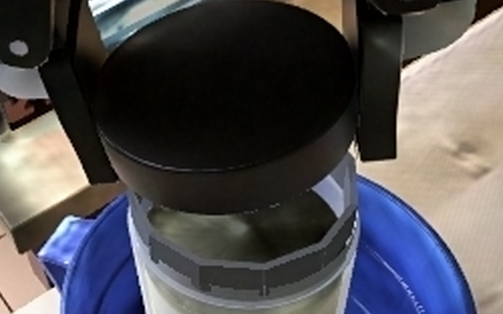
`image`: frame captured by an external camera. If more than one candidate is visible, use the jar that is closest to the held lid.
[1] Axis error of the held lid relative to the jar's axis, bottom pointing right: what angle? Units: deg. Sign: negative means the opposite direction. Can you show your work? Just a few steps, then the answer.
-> Bottom at (225,120)
10 mm back along its center line: (218,86)
If it were straight, that would be at (224,84)
The difference has a component of 6.6 px left
At about 5.07 px/mm, that's 6.6 / 5.07 = 1.3 mm
Its top leans asin(1.3 / 10) = 7° that way, so its bottom points right
Answer: 7
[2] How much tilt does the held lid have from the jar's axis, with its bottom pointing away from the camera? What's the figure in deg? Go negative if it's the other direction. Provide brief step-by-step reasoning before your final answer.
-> Bottom at (225,120)
10 mm back along its center line: (218,86)
If it were straight, that would be at (224,84)
The difference has a component of 0.9 px toward the camera
At about 3.3 px/mm, that's 0.9 / 3.3 = 0.3 mm
Its top leans asin(0.3 / 10) = 2° that way, so its bottom points away from the camera
Answer: 2
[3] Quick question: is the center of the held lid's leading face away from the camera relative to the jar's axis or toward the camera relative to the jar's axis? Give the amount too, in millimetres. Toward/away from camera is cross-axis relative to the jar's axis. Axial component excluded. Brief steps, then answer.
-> Bottom at (225,120), jar at (239,176)
Gap along the axis ≈ 4.2 mm
Pushed straight on, it lands at (225,134)
Its miss has a component of 41.3 px away from the camera
Scale that way ≈ 3.47 px/mm
Offset = 41.3 / 3.47 = 11.9 mm
Answer: away, 11.9 mm
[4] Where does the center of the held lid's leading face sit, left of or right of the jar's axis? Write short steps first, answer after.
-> Bottom at (225,120), jar at (239,176)
Gap along the axis ≈ 4.2 mm
Pushed straight on, it lands at (225,134)
Its miss has a component of 13.9 px left
Scale that way ≈ 4.87 px/mm
Offset = 13.9 / 4.87 = 2.9 mm
Answer: left
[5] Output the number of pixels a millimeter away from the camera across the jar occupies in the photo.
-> 3.7
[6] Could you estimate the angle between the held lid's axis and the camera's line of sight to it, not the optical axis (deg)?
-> 45°
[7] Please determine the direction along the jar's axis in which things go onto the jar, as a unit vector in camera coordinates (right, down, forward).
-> [0.16, 0.66, 0.73]
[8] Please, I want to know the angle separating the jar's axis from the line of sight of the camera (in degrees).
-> 42°
